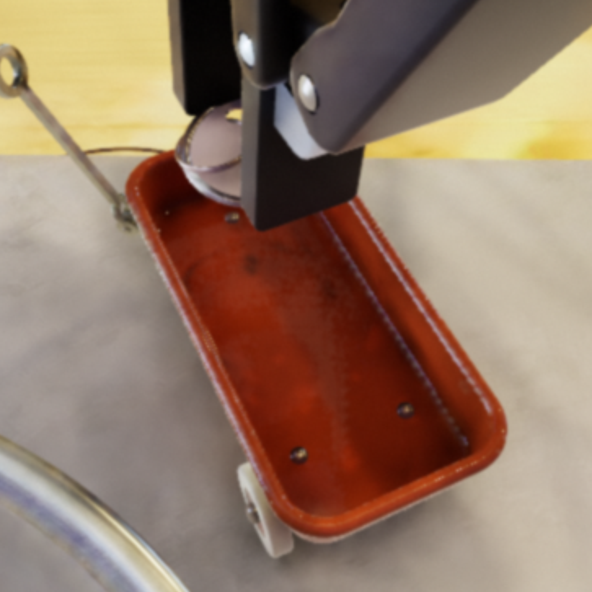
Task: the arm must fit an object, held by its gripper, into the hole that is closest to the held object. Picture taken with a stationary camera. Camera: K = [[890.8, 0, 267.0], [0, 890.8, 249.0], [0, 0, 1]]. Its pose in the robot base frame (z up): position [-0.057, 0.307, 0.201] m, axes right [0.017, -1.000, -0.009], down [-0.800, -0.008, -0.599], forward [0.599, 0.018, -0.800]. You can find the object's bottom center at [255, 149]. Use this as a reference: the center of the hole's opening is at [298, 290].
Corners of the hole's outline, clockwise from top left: [127, 171], [295, 116], [510, 437], [302, 533]
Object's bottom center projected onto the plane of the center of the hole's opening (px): [257, 235]
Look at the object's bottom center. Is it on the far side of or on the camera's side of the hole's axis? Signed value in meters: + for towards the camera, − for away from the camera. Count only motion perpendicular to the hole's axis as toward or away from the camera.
-0.0148
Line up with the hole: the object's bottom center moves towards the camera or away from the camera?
Towards
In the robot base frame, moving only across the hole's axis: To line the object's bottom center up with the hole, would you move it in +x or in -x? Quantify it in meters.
0.0147 m -x
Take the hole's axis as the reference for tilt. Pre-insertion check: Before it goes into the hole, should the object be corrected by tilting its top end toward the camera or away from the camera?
Its top end should be tilted 2° away from the camera.
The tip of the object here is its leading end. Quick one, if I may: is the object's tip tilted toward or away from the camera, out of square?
Away
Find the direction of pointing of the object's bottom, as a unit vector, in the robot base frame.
[0.03, -0.03, -1.00]
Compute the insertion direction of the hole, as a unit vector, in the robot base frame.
[0.00, 0.00, -1.00]
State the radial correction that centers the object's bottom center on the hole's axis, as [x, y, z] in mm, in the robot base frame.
[-14.7, -9.0, 0.0]
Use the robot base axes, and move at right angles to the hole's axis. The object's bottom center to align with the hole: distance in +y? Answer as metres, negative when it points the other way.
-0.0090
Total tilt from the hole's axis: 2°
